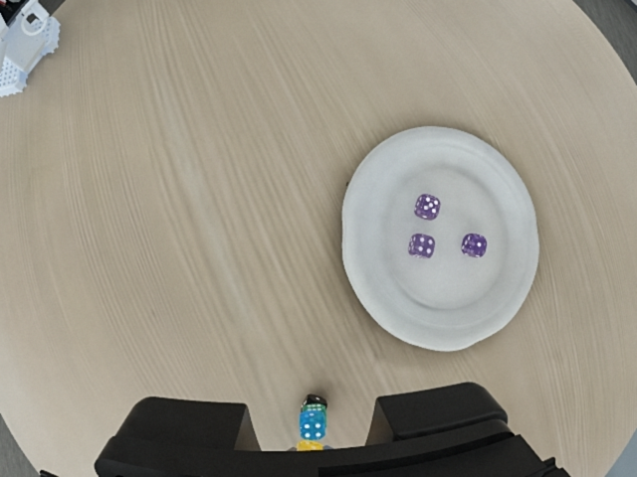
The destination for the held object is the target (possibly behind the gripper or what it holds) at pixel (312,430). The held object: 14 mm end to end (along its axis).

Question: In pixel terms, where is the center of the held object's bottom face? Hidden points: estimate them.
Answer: (308,450)
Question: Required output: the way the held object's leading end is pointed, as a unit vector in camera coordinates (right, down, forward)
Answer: [-0.06, 0.11, 0.99]
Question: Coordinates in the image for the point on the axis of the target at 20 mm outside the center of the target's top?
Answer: (314,448)
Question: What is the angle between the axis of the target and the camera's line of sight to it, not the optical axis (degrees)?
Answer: 29°
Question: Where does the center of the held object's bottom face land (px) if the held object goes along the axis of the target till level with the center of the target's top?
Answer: (307,436)
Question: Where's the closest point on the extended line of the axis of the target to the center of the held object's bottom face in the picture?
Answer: (313,444)
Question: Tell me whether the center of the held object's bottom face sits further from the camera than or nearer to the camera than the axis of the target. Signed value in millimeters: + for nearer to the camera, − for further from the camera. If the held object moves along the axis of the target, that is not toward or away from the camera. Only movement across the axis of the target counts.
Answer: -3.9
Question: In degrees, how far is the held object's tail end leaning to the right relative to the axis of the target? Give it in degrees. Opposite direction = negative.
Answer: 0
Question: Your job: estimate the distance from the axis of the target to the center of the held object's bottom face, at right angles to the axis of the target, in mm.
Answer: 4.9 mm
